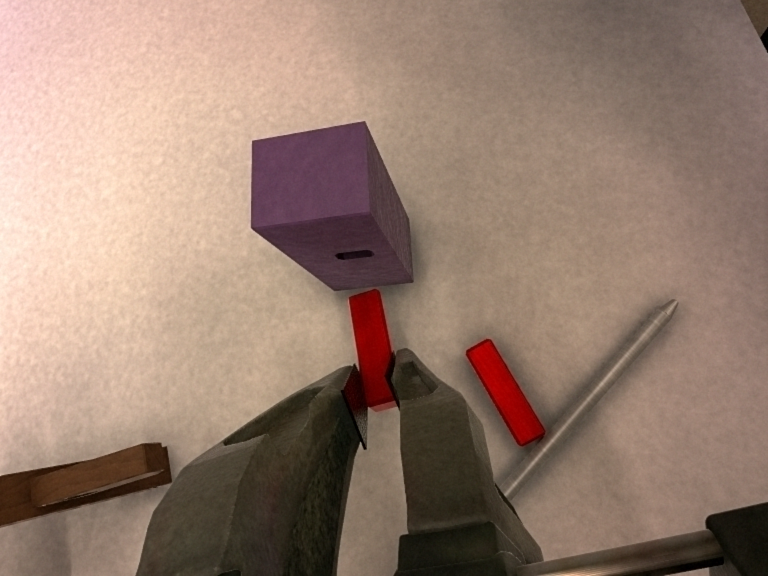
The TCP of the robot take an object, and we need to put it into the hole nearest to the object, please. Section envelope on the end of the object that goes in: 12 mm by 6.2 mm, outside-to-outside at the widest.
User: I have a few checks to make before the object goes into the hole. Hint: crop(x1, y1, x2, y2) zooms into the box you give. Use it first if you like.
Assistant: crop(230, 220, 470, 460)
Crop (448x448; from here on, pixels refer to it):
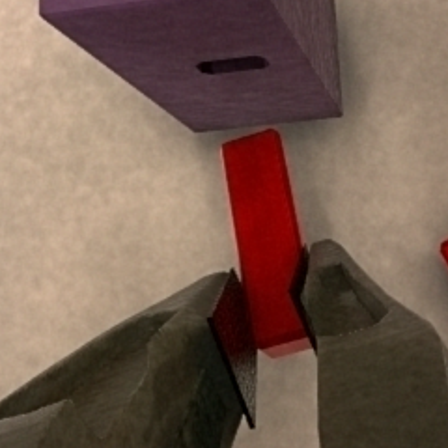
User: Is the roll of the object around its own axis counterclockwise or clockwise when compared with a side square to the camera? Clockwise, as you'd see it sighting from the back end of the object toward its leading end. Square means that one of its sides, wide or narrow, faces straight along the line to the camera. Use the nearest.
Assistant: Counterclockwise
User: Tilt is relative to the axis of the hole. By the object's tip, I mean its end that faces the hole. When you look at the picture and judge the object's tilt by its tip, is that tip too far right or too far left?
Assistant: The tip is too far left.
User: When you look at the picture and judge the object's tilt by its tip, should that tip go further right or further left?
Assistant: The tip should go further right.
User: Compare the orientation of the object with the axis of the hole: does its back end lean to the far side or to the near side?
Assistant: Near side
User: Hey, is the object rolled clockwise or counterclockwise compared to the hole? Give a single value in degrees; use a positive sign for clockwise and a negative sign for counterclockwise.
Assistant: -2
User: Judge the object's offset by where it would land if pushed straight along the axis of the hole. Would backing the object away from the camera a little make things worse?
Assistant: Yes
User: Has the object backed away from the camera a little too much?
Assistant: Yes
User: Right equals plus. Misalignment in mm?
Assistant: 2.6 mm
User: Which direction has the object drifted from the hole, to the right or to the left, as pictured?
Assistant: It has drifted to the right.
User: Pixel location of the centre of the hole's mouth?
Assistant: (232,65)
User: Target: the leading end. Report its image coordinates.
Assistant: (249,136)
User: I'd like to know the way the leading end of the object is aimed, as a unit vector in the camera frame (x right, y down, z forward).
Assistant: [-0.19, -0.86, 0.46]
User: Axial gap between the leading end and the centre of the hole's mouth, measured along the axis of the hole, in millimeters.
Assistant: 12.4 mm
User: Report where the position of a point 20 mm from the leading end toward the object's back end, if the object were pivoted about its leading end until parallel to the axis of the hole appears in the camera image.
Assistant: (254,239)
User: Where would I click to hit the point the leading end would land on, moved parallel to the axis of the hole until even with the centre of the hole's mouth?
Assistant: (246,75)
